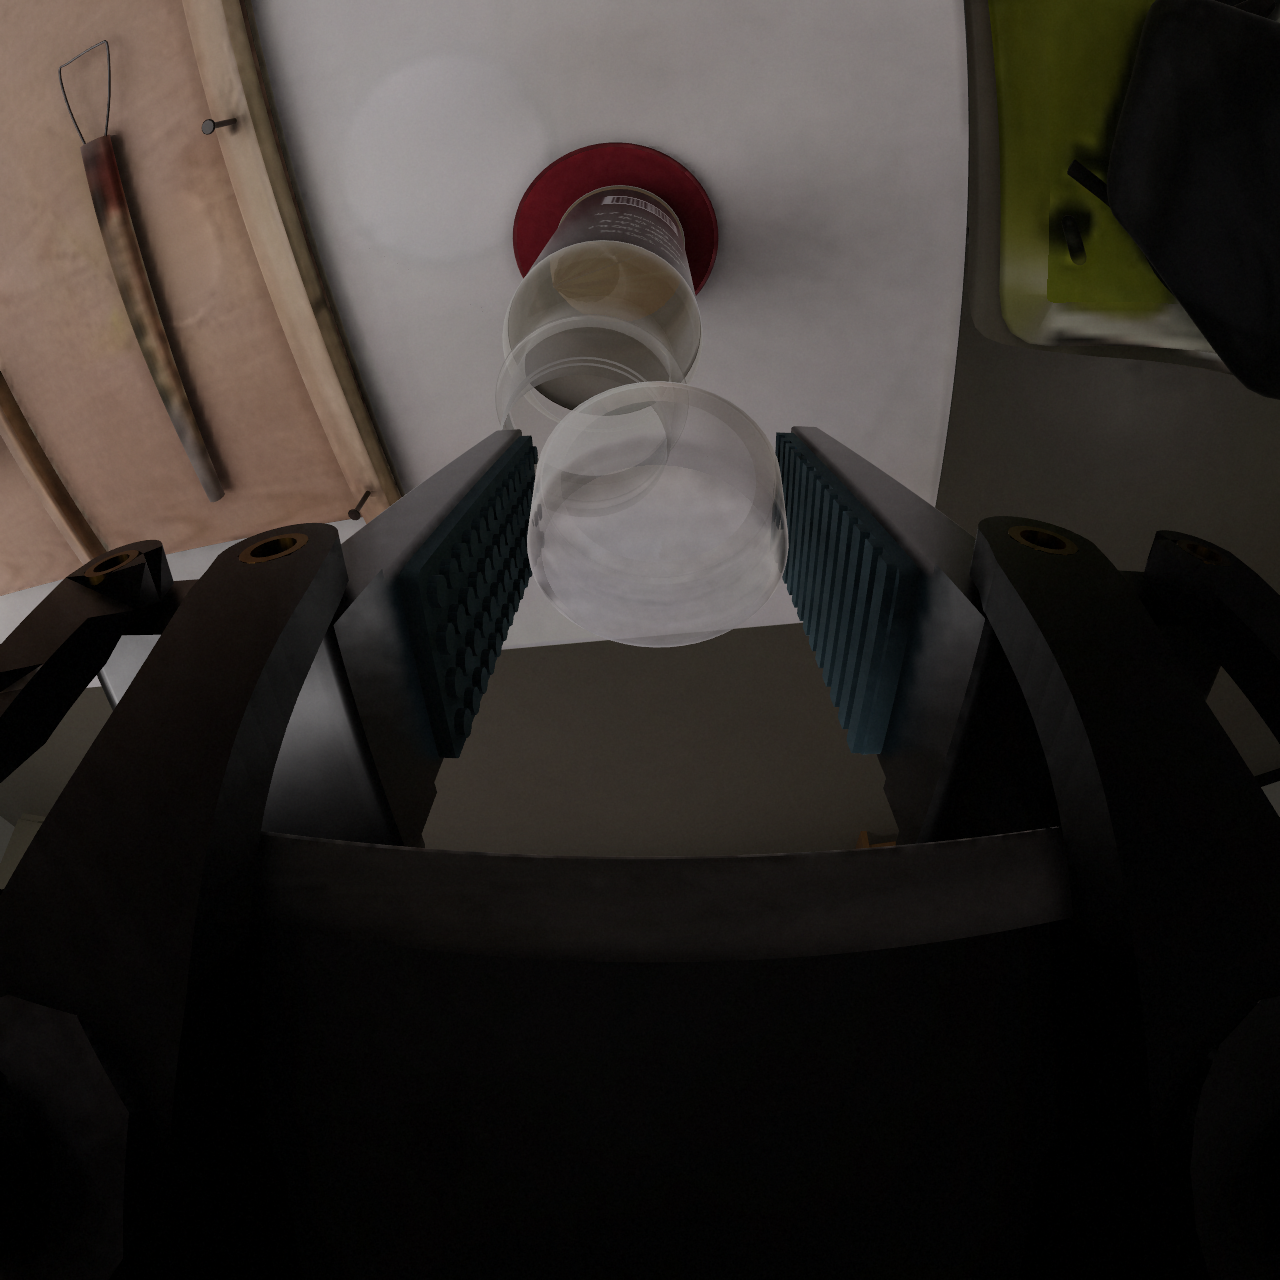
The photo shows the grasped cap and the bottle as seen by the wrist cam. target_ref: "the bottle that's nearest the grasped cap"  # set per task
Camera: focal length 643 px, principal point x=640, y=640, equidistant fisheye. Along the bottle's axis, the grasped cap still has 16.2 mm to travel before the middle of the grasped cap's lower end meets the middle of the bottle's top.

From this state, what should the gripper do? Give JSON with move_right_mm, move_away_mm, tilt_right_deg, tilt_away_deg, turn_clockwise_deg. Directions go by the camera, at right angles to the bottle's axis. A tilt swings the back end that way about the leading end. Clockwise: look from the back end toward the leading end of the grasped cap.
{"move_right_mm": -14.0, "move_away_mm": 1.3, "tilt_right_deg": 1, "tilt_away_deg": 0, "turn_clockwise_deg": 0}
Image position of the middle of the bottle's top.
x=584, y=442
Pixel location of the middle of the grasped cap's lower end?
x=658, y=488
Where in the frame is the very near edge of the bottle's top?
x=587, y=364
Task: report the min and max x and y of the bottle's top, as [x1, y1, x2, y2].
[500, 365, 669, 510]
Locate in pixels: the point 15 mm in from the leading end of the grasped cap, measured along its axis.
x=657, y=542
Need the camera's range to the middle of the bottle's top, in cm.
12.7 cm
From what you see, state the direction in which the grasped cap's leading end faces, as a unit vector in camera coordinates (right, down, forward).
[0.03, -0.74, 0.67]
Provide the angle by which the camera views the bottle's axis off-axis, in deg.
30
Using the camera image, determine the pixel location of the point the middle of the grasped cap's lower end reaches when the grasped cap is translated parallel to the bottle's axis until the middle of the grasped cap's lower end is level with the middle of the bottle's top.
x=657, y=442
